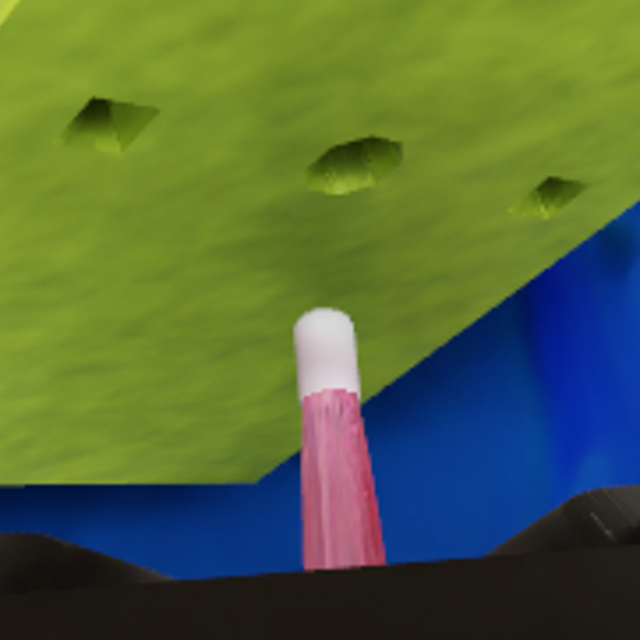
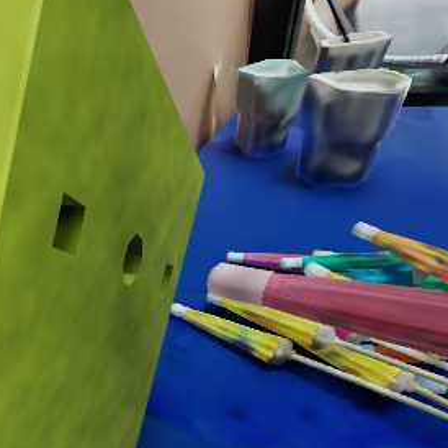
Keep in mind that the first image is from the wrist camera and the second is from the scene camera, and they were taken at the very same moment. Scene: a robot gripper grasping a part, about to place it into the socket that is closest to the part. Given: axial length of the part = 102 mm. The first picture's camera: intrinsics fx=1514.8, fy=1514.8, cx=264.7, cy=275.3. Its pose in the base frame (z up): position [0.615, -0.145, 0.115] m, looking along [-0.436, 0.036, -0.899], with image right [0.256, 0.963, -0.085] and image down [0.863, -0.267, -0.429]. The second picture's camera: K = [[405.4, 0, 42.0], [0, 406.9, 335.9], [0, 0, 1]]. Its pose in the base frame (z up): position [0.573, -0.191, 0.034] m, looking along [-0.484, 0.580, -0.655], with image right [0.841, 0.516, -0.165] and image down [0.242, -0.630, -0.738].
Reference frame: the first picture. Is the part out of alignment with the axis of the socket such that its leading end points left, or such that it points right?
Right

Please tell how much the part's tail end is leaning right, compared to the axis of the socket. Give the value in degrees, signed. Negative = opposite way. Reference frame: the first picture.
-10

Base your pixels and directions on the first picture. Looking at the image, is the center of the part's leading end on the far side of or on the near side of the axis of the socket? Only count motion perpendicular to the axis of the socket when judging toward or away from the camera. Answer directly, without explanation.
Near side

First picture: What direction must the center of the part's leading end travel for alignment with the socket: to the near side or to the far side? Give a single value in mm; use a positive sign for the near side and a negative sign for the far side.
-4.6

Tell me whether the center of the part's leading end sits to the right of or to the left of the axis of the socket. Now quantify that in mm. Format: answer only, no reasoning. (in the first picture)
Left, 6.8 mm

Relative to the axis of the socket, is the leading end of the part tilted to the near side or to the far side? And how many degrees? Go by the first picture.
Far side, 7 degrees

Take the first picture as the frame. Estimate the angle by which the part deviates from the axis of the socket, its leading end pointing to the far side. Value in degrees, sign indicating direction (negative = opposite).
7
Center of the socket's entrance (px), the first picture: (354, 166)
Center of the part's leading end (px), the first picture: (322, 316)
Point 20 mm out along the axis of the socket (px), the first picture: (418, 357)
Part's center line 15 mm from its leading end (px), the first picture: (336, 477)
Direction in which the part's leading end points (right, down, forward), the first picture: [-0.06, -0.85, 0.52]
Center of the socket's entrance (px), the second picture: (133, 260)
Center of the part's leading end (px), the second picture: (211, 278)
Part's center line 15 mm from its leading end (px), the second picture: (325, 301)
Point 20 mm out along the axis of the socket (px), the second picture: (249, 278)
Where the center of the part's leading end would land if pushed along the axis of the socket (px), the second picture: (116, 262)
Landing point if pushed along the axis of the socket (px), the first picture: (275, 166)
